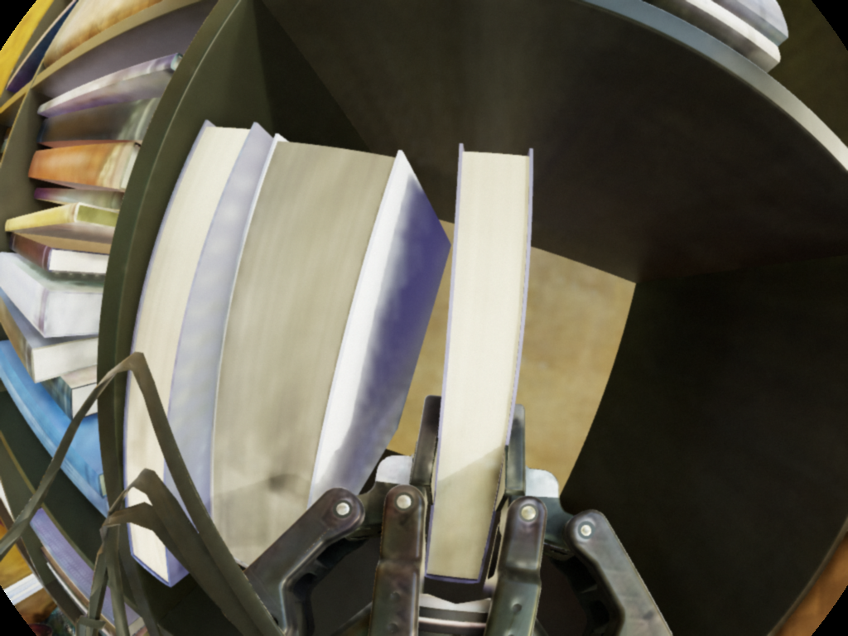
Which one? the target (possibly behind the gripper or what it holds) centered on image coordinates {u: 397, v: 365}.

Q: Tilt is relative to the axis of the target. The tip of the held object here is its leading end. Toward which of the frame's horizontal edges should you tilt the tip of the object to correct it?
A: Toward the top edge
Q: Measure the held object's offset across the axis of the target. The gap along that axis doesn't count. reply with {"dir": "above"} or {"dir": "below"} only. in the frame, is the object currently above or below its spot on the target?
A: {"dir": "above"}
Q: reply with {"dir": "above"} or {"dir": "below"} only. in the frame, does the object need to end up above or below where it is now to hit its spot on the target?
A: {"dir": "below"}
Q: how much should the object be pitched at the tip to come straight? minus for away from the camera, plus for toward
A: +4°
